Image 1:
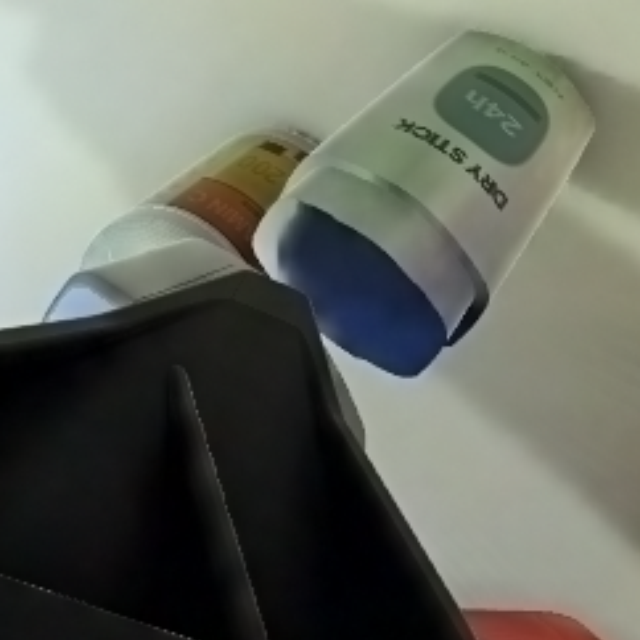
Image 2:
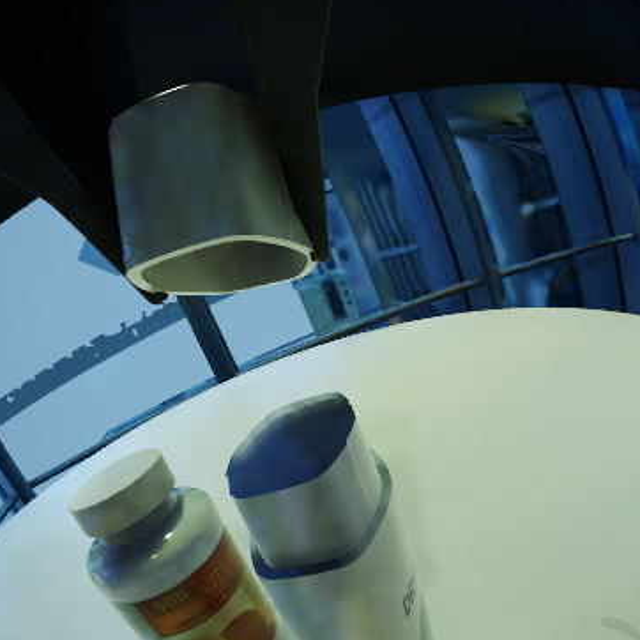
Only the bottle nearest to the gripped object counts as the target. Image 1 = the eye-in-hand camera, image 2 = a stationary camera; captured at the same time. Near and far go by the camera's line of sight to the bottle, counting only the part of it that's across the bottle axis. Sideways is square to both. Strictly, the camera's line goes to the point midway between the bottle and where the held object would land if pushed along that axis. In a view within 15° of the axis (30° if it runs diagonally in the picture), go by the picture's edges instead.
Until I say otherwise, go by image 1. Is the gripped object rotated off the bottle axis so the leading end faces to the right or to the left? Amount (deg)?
Right, 13 deg

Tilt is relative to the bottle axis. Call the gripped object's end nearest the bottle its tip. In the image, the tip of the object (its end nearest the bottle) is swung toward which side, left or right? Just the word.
right

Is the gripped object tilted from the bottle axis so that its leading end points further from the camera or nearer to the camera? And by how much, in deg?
Further, 8 deg

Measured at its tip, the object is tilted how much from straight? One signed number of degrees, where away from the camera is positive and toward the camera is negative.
+8°

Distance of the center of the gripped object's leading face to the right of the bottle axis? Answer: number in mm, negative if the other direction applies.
-3

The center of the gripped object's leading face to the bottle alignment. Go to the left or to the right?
Right

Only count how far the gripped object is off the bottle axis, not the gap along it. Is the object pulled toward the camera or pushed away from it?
pulled

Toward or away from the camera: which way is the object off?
Toward the camera
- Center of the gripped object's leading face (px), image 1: x=246, y=367
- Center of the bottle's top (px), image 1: x=344, y=287
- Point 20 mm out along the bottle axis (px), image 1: x=294, y=344
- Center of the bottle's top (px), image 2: x=291, y=435
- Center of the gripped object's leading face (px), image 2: x=233, y=273
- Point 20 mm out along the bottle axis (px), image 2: x=250, y=338
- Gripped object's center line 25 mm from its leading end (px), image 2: x=210, y=154
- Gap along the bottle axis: 32 mm
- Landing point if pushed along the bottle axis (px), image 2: x=298, y=426
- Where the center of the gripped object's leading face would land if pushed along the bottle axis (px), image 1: x=333, y=273

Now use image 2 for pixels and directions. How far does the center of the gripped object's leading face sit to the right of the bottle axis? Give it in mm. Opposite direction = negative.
2
